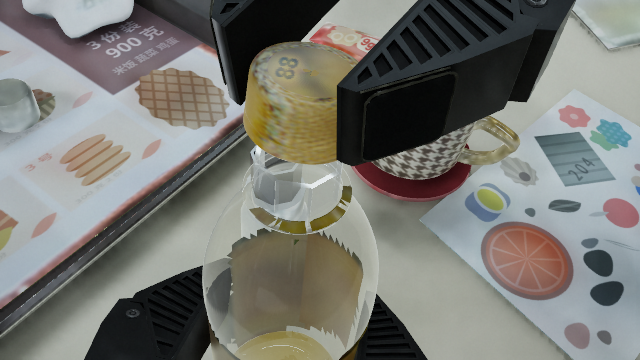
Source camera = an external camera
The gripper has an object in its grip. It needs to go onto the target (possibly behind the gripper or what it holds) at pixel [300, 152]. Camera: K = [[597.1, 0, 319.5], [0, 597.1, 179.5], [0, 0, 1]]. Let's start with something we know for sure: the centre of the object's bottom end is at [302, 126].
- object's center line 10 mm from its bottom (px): [308, 94]
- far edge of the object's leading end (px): [304, 92]
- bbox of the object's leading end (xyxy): [243, 91, 361, 165]
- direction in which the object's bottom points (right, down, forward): [-0.16, 0.73, 0.66]
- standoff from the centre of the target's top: 9.7 mm
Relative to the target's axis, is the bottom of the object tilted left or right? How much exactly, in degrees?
4° left
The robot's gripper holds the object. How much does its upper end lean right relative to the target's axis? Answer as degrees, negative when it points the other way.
4
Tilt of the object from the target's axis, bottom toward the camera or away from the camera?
toward
